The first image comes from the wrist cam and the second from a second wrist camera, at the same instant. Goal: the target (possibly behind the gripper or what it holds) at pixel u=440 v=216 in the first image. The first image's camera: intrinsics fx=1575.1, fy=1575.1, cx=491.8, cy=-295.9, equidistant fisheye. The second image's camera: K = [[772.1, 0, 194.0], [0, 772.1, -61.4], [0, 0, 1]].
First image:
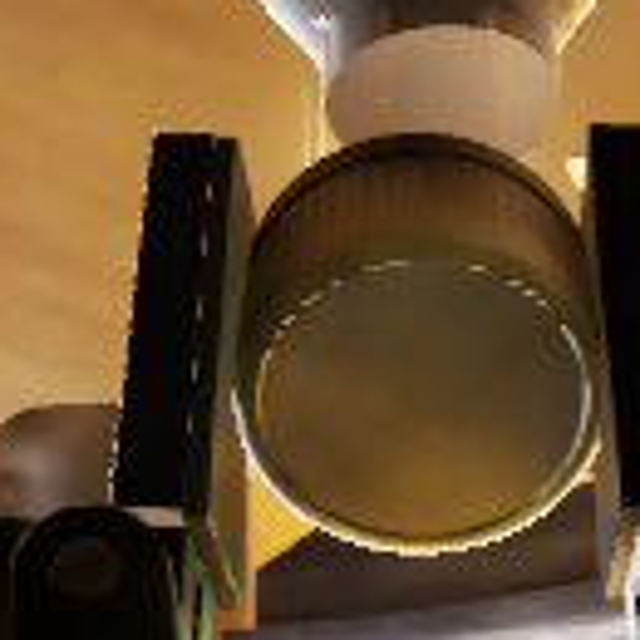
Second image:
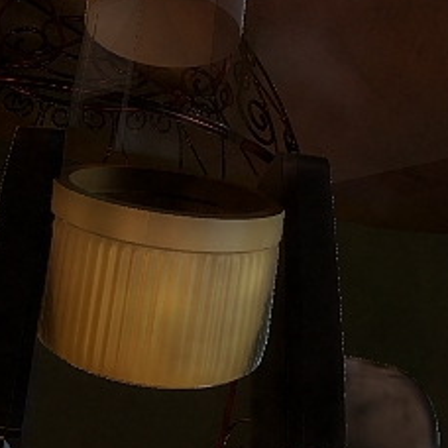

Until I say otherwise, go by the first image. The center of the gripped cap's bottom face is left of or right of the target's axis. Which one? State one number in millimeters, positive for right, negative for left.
-3
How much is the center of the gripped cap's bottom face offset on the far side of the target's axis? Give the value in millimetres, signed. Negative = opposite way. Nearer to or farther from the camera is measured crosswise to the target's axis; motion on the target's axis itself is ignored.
0
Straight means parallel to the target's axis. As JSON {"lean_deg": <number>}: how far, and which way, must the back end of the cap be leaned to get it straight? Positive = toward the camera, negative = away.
{"lean_deg": -28.7}
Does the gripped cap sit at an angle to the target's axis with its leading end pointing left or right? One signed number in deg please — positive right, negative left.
0.0
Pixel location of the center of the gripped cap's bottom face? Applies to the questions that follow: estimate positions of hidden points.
[417, 294]
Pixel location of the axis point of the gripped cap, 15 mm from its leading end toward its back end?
[420, 374]
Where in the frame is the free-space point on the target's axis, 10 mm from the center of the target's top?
[445, 300]
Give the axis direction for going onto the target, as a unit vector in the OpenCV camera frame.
[-0.07, -0.58, 0.81]
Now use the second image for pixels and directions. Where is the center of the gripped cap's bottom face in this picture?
[169, 188]
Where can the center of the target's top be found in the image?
[158, 125]
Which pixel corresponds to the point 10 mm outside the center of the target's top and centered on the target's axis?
[150, 192]
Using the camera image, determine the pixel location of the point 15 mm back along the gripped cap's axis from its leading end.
[154, 298]
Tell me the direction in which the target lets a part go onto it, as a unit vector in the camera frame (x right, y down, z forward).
[0.08, -0.80, 0.59]
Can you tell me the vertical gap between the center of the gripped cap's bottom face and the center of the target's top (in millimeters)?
9
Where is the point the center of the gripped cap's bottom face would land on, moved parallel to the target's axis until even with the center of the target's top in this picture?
[175, 127]
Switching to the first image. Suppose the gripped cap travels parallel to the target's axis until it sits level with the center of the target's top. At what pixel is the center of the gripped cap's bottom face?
[413, 218]
